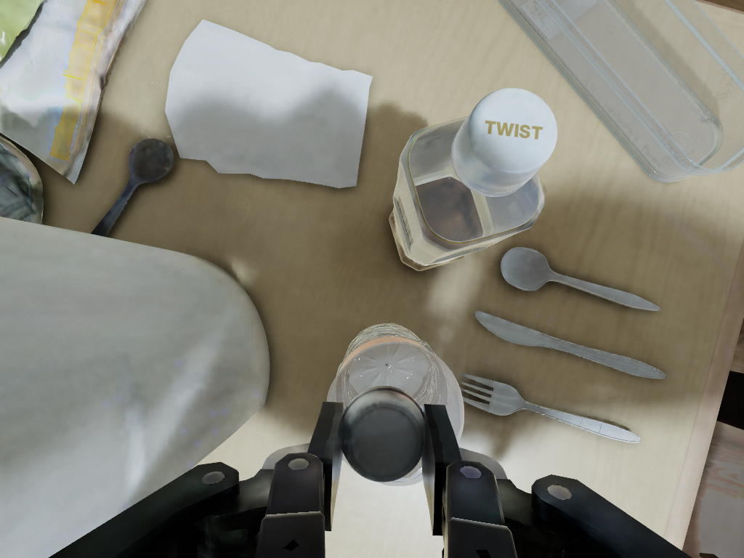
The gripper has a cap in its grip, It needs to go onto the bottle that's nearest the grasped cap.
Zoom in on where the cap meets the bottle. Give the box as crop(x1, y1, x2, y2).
crop(270, 310, 490, 530)
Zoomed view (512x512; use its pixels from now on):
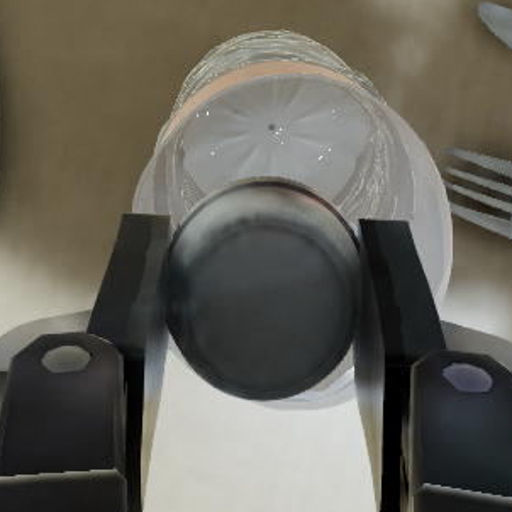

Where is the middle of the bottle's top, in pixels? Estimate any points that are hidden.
(301, 322)

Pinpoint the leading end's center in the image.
(263, 279)

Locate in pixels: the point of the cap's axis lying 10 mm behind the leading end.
(265, 303)

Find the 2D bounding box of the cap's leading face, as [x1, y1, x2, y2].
[162, 176, 364, 382]

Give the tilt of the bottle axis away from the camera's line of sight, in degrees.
20°

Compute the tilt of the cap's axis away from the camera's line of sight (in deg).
18°

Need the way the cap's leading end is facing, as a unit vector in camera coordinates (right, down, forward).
[0.00, 0.02, 1.00]

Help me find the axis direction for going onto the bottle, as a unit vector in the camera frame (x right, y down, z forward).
[0.00, 0.05, 1.00]

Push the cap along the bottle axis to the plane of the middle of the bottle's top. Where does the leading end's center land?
(261, 261)

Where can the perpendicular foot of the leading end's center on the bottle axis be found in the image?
(305, 344)

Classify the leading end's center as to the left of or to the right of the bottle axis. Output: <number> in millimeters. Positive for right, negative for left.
-5

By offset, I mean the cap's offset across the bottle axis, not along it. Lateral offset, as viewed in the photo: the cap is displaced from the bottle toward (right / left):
Left

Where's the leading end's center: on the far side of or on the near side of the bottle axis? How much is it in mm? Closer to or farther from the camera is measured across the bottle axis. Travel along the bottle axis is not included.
near side, 10 mm

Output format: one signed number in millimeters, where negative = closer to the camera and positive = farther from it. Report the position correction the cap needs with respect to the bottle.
10
